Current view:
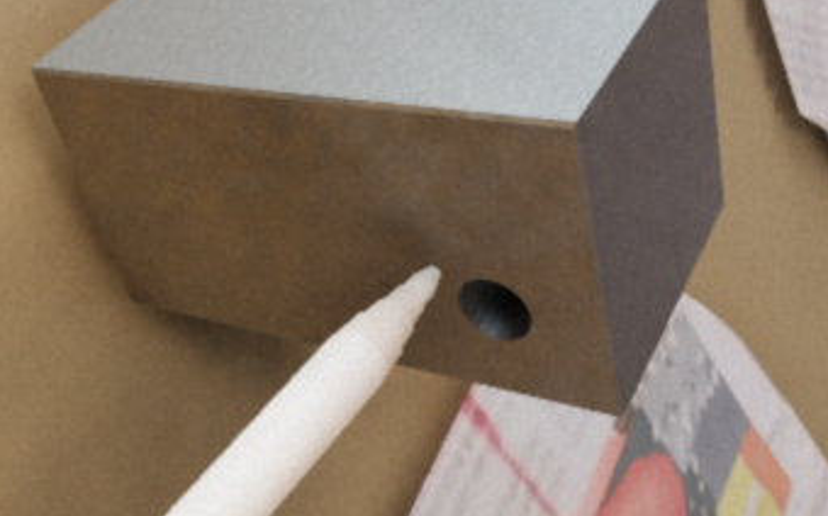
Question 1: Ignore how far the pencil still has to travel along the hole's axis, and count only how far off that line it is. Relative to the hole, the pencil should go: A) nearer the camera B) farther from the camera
B
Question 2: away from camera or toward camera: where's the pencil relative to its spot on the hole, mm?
toward camera, 2.8 mm
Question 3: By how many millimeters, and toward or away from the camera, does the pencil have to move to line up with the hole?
2.8 mm away from the camera.
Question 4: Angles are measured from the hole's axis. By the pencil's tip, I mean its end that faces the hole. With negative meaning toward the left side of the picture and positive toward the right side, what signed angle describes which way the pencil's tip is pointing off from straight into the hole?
+5°
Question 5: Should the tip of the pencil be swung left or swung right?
It should be swung left.
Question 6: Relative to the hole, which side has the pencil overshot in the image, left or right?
Left
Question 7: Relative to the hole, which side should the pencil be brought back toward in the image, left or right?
Right
